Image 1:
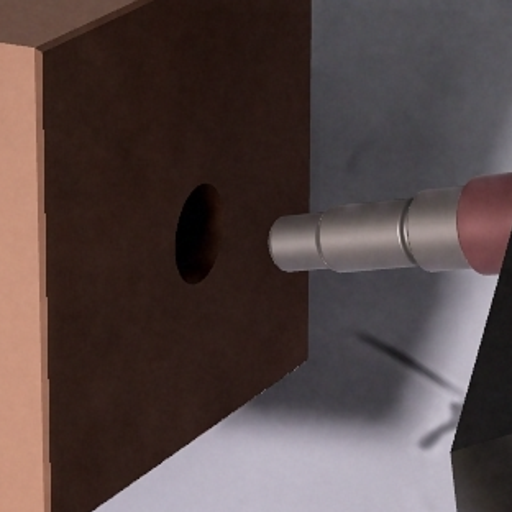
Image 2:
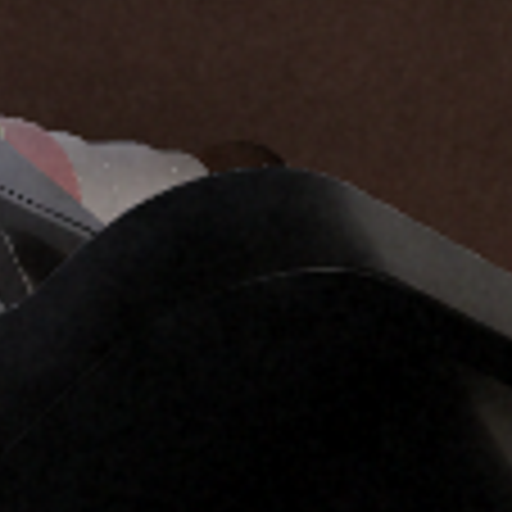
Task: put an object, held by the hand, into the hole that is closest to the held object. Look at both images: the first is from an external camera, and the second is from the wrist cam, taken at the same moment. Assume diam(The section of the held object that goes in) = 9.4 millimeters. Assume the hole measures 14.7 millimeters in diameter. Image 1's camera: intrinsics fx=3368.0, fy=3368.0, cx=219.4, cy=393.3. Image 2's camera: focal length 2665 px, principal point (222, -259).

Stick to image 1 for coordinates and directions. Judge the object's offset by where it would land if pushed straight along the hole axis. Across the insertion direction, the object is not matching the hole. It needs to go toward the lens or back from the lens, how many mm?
Back from the lens, 3 mm.
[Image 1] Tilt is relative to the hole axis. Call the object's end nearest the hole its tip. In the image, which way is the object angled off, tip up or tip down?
Tip down
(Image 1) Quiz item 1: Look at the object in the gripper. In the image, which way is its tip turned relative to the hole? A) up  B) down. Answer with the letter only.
B
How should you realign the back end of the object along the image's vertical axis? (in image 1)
Tilt it down
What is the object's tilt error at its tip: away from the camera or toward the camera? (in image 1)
The tip is off by 10° away from the camera.
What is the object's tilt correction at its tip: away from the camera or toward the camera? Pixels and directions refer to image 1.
The tip needs 10° toward the camera.
